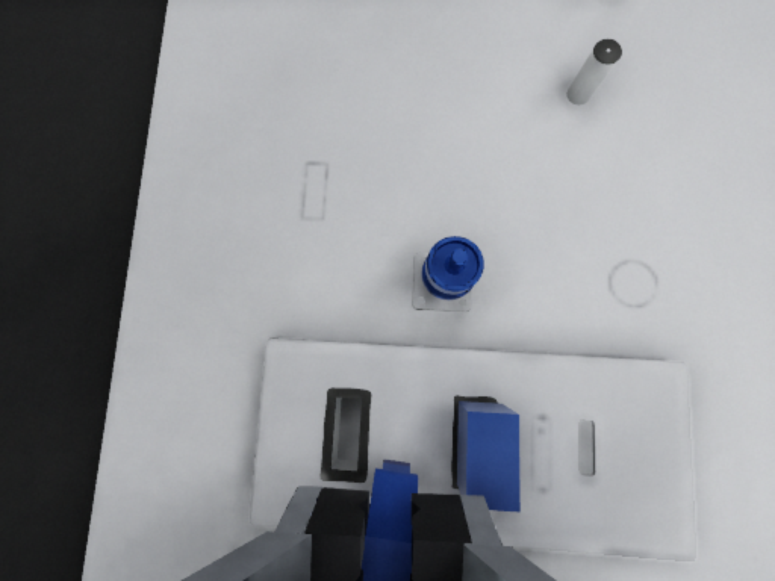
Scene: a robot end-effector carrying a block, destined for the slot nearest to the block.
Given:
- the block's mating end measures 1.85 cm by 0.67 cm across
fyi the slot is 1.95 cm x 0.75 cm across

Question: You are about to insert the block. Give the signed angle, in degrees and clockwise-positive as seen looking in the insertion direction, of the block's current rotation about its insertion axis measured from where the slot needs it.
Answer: +5°

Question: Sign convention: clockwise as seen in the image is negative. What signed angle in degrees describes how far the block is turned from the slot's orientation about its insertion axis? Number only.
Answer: -5

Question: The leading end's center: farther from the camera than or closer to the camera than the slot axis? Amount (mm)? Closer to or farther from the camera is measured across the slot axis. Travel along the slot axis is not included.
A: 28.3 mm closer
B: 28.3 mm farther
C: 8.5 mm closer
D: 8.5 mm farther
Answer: D

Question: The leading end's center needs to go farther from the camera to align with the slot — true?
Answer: No

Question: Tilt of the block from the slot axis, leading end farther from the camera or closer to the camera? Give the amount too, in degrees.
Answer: Closer, 5°

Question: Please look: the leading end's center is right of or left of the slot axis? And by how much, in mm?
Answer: Right, 16.5 mm
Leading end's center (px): [391, 498]
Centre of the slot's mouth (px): [346, 434]
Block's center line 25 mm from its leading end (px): [386, 563]
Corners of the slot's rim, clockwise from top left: [335, 396], [362, 398], [357, 472], [330, 470]
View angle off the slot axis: 15°
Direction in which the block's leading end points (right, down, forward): [0.05, 0.05, 1.00]
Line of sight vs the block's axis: 25°

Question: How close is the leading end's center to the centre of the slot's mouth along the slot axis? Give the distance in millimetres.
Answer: Can't tell exactly from nearly end-on: probably 4 to 17 mm. A side view would help.
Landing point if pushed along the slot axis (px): [393, 487]
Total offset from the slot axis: 18.6 mm
